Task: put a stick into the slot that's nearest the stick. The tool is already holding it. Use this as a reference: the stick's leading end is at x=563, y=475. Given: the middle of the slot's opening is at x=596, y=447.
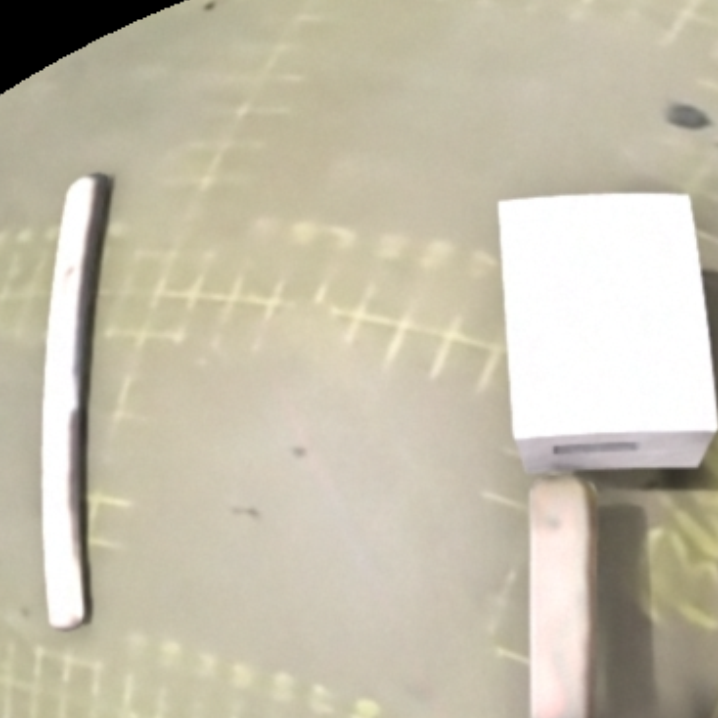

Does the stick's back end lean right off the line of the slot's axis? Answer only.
no
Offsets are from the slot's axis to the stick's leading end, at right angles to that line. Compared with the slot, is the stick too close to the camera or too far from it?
Too far
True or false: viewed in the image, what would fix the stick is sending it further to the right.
True
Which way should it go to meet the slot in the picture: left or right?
Right
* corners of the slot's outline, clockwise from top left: x=552, y=446, x=641, y=441, x=639, y=450, x=553, y=454
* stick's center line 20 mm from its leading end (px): x=563, y=587
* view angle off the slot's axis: 71 deg
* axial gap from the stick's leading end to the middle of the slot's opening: 0.002 m
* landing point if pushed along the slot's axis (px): x=562, y=463
